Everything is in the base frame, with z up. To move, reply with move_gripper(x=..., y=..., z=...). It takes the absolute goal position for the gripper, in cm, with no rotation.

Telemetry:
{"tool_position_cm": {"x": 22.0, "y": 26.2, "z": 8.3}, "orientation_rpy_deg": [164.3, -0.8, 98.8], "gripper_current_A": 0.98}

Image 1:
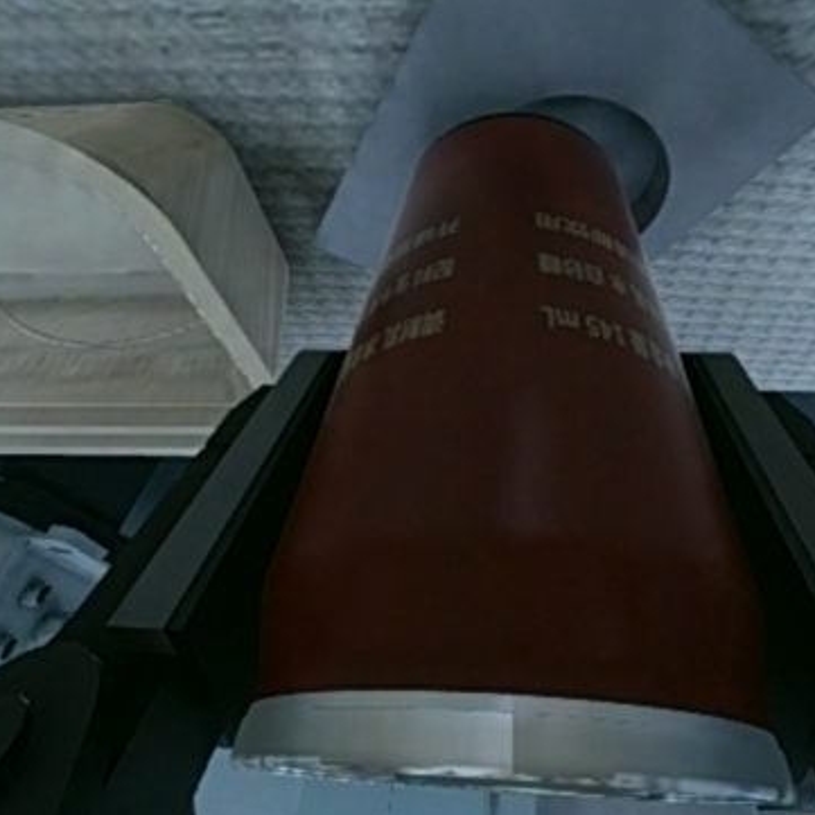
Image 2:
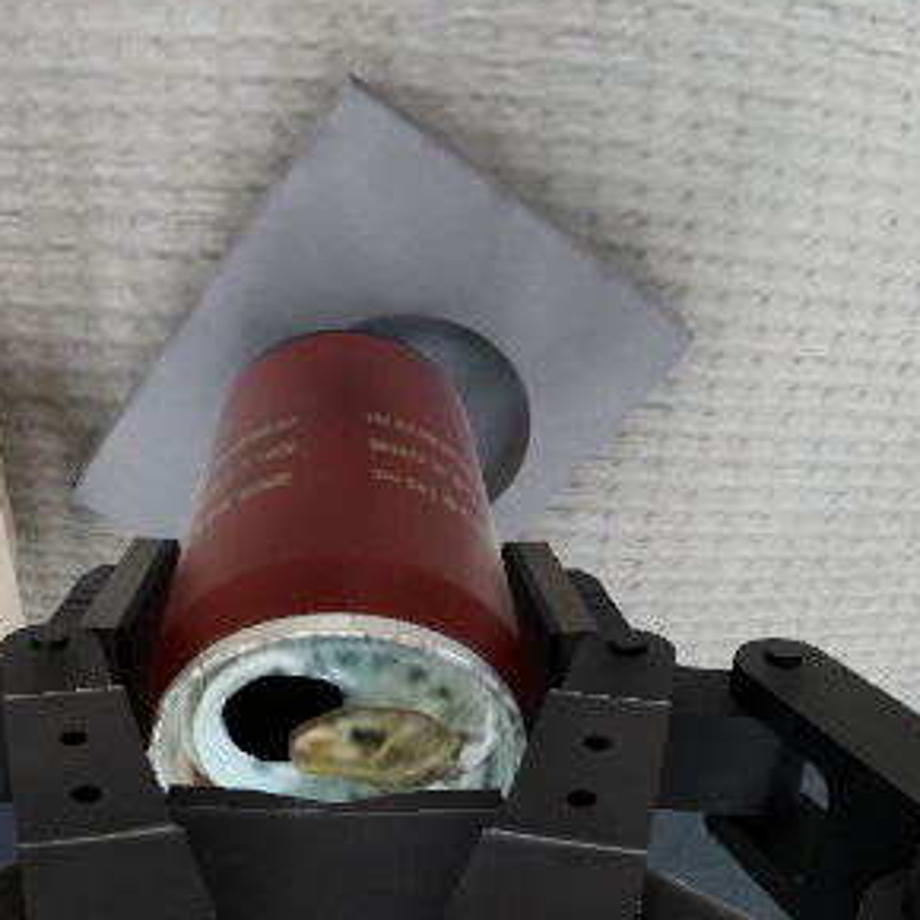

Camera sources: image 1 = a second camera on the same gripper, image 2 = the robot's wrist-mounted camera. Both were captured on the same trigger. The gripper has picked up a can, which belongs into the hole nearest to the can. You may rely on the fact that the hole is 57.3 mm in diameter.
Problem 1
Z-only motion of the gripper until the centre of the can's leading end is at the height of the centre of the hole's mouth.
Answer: move_gripper(x=22.0, y=26.2, z=6.9)
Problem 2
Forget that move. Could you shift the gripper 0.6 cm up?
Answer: move_gripper(x=22.0, y=26.2, z=8.9)
